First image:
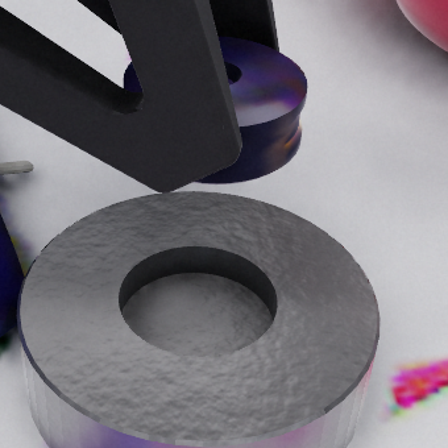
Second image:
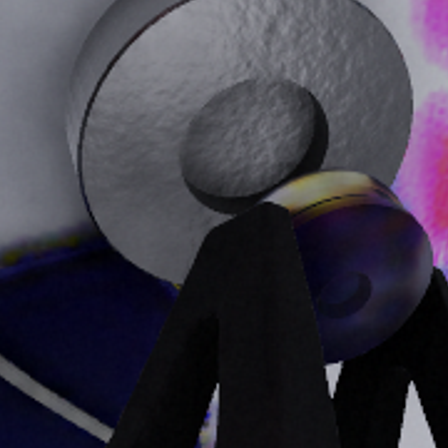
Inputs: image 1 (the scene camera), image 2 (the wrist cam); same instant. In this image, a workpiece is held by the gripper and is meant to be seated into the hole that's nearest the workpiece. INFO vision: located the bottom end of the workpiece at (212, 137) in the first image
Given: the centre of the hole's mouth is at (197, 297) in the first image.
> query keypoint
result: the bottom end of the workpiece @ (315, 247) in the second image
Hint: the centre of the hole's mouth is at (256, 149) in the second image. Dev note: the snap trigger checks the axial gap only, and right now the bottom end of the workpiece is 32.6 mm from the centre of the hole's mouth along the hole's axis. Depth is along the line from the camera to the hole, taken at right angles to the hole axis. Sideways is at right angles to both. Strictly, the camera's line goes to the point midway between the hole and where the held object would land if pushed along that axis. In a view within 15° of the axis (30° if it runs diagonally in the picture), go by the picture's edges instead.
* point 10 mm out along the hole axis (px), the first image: (199, 255)
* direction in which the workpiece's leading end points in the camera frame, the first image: [-0.01, 0.78, 0.62]
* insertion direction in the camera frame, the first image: [-0.01, 0.77, 0.64]
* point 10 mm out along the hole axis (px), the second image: (275, 177)
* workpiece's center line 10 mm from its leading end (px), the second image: (341, 289)
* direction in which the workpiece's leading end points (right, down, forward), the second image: [-0.26, -0.47, 0.84]
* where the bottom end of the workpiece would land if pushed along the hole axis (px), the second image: (246, 142)
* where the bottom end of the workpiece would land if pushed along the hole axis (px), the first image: (203, 288)

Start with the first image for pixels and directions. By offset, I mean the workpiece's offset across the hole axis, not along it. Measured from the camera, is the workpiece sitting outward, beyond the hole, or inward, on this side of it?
Outward

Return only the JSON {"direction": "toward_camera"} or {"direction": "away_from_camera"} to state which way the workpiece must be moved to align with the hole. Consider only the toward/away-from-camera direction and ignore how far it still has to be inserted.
{"direction": "toward_camera"}

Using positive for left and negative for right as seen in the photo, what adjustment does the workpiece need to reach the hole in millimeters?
+1.0 mm
